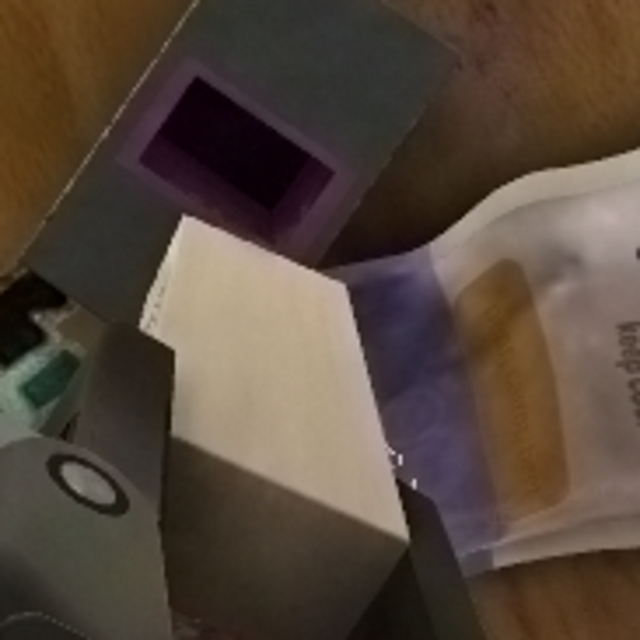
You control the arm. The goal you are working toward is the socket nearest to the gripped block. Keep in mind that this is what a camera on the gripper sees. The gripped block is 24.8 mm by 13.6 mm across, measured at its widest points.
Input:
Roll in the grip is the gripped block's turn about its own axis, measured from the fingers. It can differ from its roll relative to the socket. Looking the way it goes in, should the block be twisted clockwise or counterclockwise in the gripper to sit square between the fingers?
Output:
It should be twisted clockwise in the gripper.

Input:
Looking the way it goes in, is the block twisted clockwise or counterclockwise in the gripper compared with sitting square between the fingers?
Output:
It's twisted counterclockwise in the gripper.
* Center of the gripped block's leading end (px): [245, 293]
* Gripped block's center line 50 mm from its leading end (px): [243, 436]

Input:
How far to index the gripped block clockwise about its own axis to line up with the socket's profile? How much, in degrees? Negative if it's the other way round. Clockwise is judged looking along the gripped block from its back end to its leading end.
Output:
+11

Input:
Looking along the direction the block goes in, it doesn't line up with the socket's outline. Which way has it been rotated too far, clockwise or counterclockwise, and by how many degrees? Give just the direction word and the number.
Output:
counterclockwise 11
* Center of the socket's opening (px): [236, 166]
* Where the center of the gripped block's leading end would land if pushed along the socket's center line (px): [244, 225]
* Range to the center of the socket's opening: 22.7 cm
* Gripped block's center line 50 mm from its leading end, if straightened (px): [248, 433]
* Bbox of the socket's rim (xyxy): [136, 75, 336, 258]

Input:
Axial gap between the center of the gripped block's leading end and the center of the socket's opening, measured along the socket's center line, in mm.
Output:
Unclear when looking along the axis: roughly 23 to 47 mm. A look from the side would settle it.
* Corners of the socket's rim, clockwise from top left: [195, 75], [336, 172], [276, 258], [136, 160]

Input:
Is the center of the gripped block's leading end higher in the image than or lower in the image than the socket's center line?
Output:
Lower

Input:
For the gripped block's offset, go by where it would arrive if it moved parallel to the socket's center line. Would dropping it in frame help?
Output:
No
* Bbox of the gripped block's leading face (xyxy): [145, 212, 346, 373]

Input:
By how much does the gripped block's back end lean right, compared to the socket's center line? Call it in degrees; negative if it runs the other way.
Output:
-1
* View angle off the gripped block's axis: 16°
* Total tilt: 1°
